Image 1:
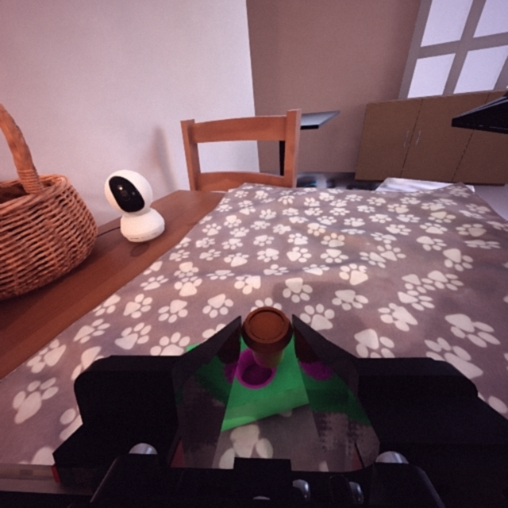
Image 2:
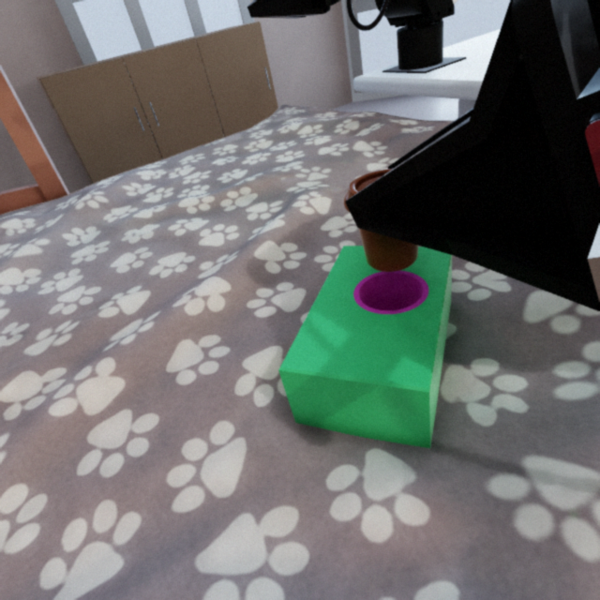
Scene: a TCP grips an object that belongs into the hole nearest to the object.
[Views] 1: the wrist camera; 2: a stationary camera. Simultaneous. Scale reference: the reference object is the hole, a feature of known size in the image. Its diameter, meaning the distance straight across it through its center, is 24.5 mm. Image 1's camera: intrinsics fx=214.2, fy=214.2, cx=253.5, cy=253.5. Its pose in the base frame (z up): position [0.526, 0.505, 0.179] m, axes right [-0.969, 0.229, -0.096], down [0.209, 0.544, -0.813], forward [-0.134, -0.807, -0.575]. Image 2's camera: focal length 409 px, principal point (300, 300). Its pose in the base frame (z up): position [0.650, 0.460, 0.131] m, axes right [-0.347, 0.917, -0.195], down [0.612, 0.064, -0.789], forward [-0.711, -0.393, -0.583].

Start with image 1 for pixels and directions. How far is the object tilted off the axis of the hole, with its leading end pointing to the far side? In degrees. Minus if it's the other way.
-1
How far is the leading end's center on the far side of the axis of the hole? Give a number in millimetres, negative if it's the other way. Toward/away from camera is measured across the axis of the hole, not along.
2
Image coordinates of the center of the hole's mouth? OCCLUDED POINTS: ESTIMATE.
(255, 365)
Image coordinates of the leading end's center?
(268, 354)
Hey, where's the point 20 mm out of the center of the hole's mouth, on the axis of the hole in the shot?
(252, 349)
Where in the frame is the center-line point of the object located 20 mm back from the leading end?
(267, 336)
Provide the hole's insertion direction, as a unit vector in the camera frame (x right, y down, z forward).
[0.10, 0.81, 0.57]
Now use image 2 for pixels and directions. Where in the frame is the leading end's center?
(392, 259)
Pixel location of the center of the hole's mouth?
(390, 290)
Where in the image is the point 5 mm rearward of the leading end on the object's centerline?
(391, 248)
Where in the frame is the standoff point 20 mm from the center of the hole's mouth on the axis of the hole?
(386, 246)
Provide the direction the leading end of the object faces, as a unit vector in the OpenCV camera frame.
[0.21, 0.80, 0.56]
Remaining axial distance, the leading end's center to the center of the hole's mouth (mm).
8 mm
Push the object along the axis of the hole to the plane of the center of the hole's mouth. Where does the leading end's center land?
(393, 276)
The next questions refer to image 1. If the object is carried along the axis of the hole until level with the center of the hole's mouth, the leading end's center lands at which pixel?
(269, 360)
